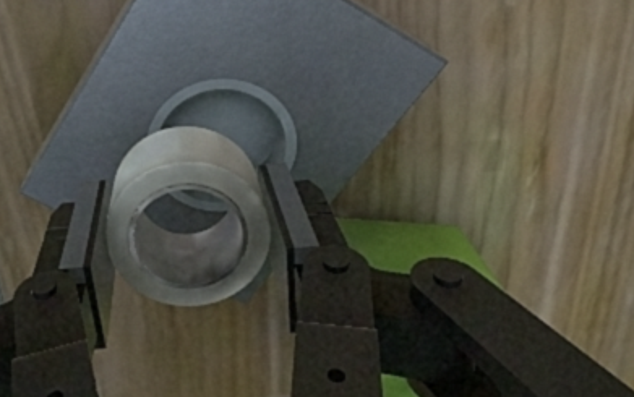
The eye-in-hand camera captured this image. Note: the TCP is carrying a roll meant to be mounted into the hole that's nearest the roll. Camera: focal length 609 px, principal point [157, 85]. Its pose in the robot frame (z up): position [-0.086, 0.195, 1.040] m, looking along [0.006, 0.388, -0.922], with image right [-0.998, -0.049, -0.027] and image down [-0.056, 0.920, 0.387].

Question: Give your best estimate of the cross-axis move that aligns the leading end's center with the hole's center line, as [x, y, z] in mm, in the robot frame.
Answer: [-11.8, 0.8, 0.0]
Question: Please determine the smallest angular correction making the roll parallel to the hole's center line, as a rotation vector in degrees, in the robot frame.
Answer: [-5, 0, 0]
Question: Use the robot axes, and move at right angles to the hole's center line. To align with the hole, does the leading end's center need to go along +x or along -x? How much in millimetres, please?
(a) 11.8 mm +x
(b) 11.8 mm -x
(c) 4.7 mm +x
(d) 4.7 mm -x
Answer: b
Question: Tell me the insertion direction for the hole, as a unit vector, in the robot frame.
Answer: [0.00, 0.00, -1.00]
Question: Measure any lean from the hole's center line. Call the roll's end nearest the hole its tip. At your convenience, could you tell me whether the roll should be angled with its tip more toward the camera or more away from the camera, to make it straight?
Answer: Toward
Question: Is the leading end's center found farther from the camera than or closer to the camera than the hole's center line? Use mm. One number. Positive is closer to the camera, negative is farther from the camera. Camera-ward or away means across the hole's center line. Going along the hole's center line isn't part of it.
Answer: 2.6
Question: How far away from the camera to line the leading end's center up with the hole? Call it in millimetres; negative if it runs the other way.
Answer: 2.6
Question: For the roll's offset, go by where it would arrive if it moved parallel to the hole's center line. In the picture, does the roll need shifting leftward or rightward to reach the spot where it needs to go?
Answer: It needs shifting rightward.
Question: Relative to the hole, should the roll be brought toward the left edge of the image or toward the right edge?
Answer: It should be brought toward the right edge.
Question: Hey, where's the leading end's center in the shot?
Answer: [185, 192]
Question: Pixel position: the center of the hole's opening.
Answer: [221, 148]
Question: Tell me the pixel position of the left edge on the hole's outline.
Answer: [157, 153]
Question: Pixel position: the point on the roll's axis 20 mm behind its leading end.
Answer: [187, 231]
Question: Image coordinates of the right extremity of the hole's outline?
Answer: [286, 143]
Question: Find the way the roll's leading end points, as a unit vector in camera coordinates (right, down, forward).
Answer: [0.02, -0.31, 0.95]
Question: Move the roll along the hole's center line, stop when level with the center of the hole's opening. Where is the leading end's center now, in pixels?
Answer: [184, 143]
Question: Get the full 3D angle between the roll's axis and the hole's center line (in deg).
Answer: 5 deg
